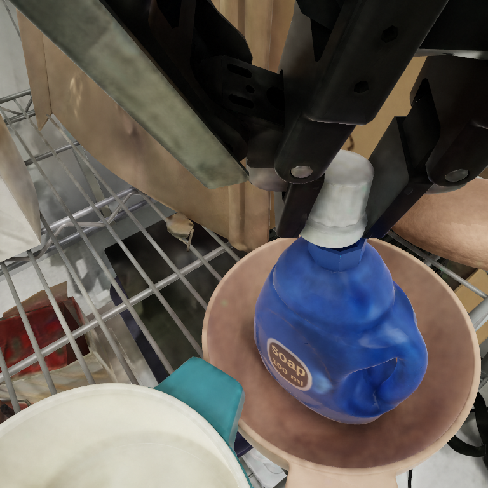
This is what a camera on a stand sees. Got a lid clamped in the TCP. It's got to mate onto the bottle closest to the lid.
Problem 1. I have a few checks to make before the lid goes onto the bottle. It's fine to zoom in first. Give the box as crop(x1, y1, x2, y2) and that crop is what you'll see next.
crop(250, 140, 410, 300)
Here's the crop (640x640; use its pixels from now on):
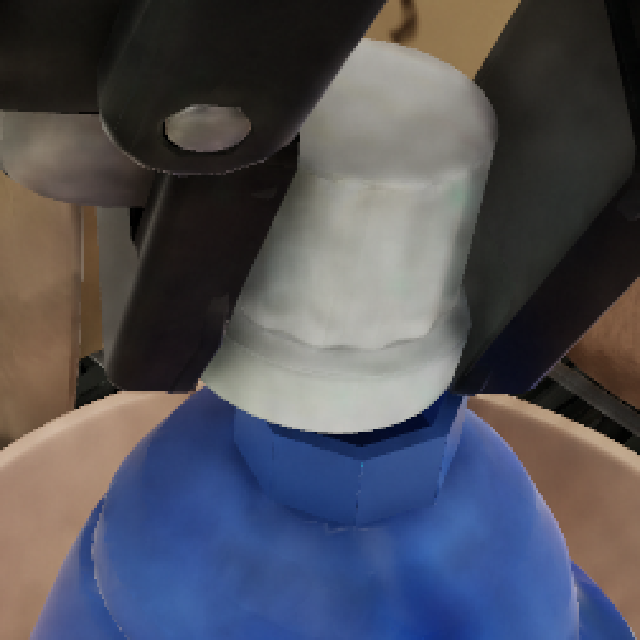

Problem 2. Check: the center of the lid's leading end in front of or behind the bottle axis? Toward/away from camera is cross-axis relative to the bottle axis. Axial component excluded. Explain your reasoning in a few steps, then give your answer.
Lower end at (314, 333), bottle at (353, 374)
Gap along the axis ≈ 2.5 mm
Pushed straight on, it lands at (312, 354)
Its miss has a component of 15.8 px away from the viewer
Scale that way ≈ 8.18 px/mm
Offset = 15.8 / 8.18 = 1.9 mm
=> Behind

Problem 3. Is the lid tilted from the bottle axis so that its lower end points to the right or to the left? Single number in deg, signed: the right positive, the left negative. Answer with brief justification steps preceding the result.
Lower end at (314, 333)
20 mm back along its center line: (358, 139)
If it were straight, that would be at (334, 144)
The difference has a component of 23.3 px to the right
At about 13.37 px/mm, that's 23.3 / 13.37 = 1.7 mm
Its top leans asin(1.7 / 20) = 5° that way, so its lower end points to the left
=> -5

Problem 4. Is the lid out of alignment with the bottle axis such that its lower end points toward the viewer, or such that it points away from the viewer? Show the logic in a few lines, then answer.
If it were straight, the lid would be seen about 46° from end-on
It's seen about 49° from end-on
Its top leans 49 - 46 = 3° away from the viewer, so its lower end points toward the viewer
=> Toward
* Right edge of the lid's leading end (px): (461, 357)
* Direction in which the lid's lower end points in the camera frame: [-0.02, 0.71, 0.71]
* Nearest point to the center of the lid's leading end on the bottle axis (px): (356, 353)
